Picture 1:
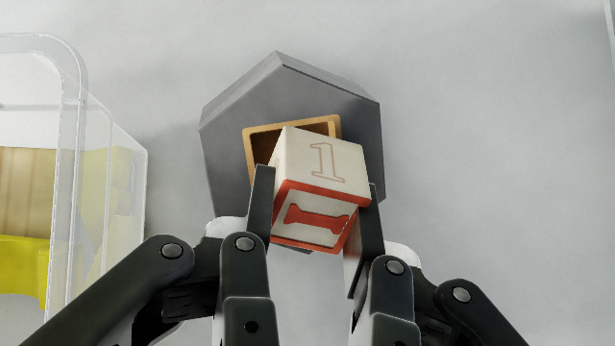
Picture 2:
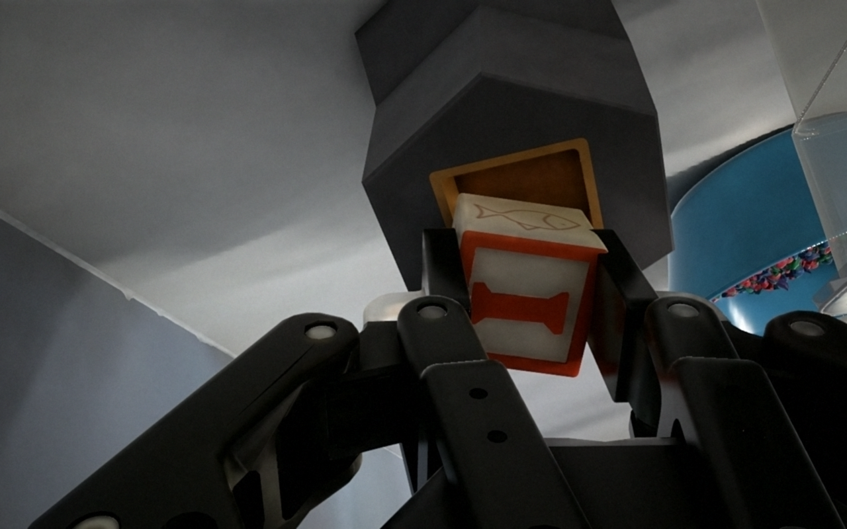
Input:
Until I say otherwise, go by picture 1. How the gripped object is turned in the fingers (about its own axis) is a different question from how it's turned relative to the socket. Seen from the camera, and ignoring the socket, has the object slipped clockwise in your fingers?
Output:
Yes

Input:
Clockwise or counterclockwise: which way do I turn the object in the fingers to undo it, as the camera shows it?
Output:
counterclockwise

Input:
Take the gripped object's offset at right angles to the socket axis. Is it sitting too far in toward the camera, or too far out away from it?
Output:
Too far in toward the camera

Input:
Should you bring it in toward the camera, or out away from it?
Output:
Out away from it

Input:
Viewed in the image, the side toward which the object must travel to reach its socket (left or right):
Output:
Left

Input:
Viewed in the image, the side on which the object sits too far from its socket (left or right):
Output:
Right

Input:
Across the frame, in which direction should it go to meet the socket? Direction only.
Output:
left

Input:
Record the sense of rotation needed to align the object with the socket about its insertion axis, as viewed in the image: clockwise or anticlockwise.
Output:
anticlockwise

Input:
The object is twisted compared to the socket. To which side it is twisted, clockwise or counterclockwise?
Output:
Clockwise

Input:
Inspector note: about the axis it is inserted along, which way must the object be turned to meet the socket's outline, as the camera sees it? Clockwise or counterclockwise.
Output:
counterclockwise

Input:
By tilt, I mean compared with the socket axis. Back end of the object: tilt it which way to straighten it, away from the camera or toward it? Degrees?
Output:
Toward the camera, 18°

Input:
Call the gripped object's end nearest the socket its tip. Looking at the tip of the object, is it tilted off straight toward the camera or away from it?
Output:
Toward

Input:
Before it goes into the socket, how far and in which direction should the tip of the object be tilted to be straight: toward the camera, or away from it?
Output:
18° away from the camera

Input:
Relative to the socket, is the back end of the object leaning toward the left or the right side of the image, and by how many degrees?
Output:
Toward the left side, 11 degrees

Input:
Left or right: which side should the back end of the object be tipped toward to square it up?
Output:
Right

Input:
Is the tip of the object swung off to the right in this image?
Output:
Yes.
